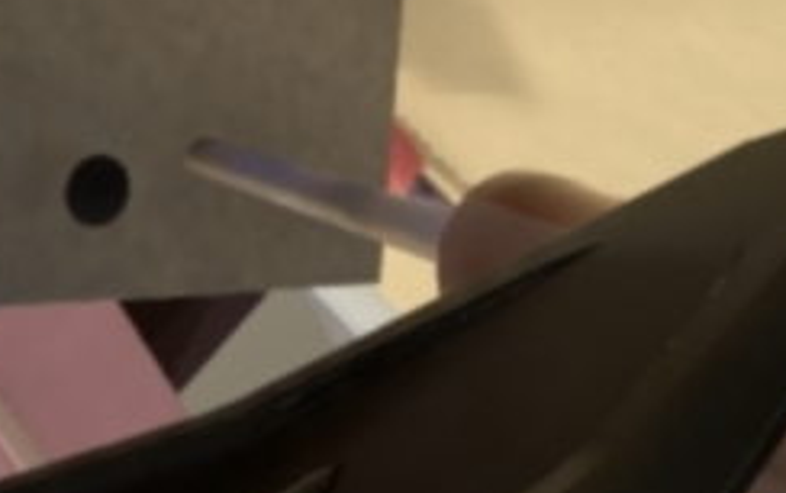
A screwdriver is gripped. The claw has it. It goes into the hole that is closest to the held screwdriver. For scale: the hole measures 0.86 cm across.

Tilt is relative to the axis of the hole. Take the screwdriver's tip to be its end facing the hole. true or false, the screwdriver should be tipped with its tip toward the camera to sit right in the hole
true
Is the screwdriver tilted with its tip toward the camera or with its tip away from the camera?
It's tilted 13.1° with its tip away from the camera.
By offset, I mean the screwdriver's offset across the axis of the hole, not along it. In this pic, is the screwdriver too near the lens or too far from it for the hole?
Too far
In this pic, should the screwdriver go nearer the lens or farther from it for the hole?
Nearer
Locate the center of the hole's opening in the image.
[97, 190]
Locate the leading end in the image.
[202, 155]
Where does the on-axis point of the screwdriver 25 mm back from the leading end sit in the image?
[281, 182]
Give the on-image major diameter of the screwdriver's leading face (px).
35
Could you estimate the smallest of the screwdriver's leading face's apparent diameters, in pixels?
33
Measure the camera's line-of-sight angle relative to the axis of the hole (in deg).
30.4
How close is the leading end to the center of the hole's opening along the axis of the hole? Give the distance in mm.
14.8 mm
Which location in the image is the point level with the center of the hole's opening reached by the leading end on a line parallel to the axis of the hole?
[136, 140]
